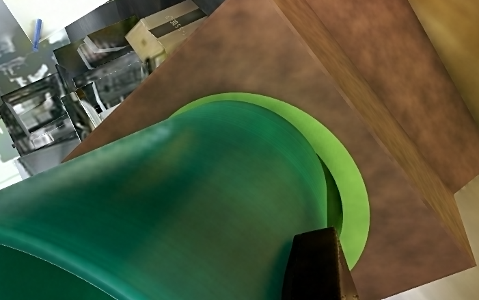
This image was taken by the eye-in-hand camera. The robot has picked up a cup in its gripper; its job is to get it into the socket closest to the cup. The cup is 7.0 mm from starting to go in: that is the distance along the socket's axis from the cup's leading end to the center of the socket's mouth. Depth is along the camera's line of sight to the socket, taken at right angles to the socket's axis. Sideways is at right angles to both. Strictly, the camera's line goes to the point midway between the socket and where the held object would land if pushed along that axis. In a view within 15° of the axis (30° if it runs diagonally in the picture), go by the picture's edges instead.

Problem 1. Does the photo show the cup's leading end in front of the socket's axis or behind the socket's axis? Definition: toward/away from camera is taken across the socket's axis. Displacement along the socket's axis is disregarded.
In front

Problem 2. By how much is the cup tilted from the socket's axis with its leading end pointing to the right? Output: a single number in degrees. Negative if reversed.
-0.8

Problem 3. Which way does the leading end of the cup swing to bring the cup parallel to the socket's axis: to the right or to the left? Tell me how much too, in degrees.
Right, 0.8 degrees

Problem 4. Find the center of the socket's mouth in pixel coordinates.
(245, 206)

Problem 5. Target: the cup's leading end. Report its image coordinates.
(239, 181)

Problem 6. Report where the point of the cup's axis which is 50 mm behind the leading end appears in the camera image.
(166, 289)

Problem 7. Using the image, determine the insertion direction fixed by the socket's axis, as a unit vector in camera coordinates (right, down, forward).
[0.35, -0.35, 0.87]

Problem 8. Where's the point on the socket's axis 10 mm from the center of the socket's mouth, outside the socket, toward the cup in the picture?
(236, 221)

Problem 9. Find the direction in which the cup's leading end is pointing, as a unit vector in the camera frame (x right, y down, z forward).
[0.34, -0.36, 0.87]

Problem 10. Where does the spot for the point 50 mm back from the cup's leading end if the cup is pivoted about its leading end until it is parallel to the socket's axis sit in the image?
(165, 285)

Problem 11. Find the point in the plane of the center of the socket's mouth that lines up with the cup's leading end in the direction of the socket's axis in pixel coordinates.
(245, 172)

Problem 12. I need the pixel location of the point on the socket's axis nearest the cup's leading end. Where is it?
(239, 216)
